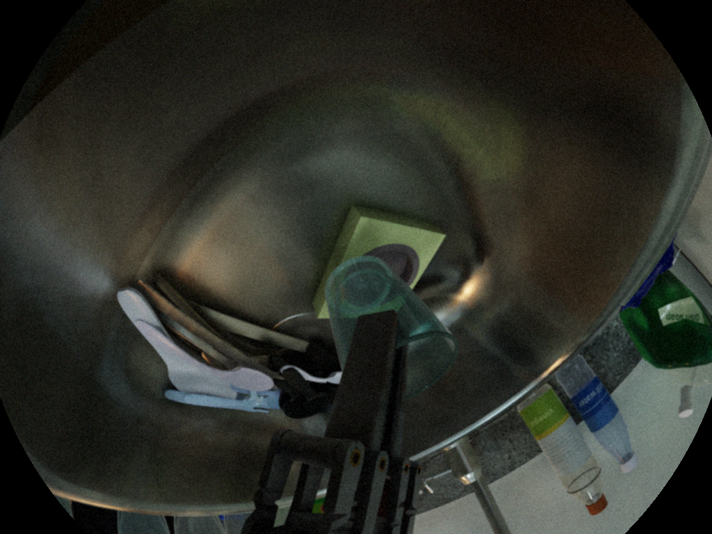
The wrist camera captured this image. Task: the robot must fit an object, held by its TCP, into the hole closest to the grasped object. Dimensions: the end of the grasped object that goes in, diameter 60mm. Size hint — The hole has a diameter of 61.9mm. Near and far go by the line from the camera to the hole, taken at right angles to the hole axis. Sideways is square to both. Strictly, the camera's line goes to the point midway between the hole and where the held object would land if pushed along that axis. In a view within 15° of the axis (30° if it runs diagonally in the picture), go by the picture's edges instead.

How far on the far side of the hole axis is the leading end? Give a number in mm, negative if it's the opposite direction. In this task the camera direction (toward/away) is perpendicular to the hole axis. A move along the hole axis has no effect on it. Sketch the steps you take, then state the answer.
Leading end at [358, 285], hole at [382, 278]
Gap along the axis ≈ 5.9 mm
Pushed straight in, it lands at [356, 280]
Its miss has a component of 11.5 px towards the camera
Scale that way ≈ 0.75 px/mm
Offset = 11.5 / 0.75 = 15.3 mm
Answer: -15.3

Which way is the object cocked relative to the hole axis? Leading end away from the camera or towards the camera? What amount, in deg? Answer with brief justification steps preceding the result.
If it were straight, the object would be seen about 50° from end-on
It's seen about 42° from end-on
Its rear end leans 50 - 42 = 8° towards the camera, so its leading end points away from the camera
Answer: away, 8°

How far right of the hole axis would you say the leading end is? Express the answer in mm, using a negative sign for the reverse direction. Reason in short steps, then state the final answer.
Leading end at [358, 285], hole at [382, 278]
Gap along the axis ≈ 5.9 mm
Pushed straight in, it lands at [356, 280]
Its miss has a component of 23.6 px left
Scale that way ≈ 1.16 px/mm
Offset = 23.6 / 1.16 = 20.3 mm
Answer: -20.3
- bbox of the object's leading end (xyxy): [324, 254, 390, 311]
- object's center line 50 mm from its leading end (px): [381, 327]
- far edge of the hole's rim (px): [391, 296]
